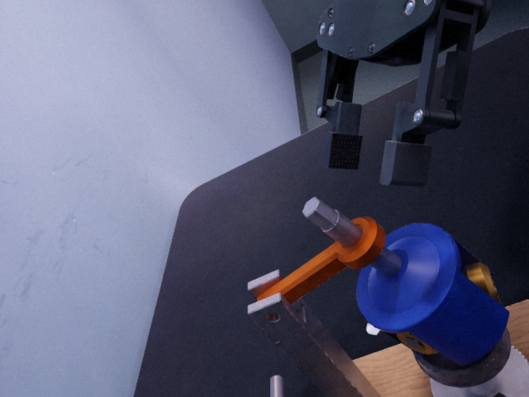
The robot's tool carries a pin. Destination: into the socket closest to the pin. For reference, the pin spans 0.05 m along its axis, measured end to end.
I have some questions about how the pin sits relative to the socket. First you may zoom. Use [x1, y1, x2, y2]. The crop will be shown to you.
[200, 257, 340, 397]
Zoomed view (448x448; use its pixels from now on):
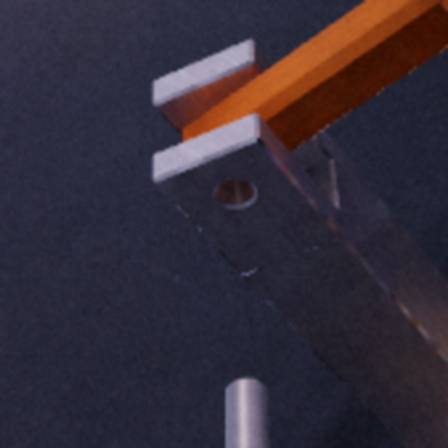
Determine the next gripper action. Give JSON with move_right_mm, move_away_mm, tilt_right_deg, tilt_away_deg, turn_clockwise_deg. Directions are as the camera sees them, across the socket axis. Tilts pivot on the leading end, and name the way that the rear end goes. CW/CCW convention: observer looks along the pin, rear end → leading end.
{"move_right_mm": -0.4, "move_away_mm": 0.6, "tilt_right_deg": 1, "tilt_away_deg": 3, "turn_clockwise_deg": 0}
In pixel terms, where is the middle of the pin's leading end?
(246,386)
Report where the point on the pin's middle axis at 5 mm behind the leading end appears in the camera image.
(247,417)
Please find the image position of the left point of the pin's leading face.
(225,386)
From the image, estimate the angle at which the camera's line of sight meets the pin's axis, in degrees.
56 degrees
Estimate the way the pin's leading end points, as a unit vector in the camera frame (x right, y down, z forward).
[0.01, -0.56, 0.83]
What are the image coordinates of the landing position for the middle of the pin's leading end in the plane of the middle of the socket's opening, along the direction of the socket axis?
(237,191)
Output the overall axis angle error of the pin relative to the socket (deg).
3 degrees
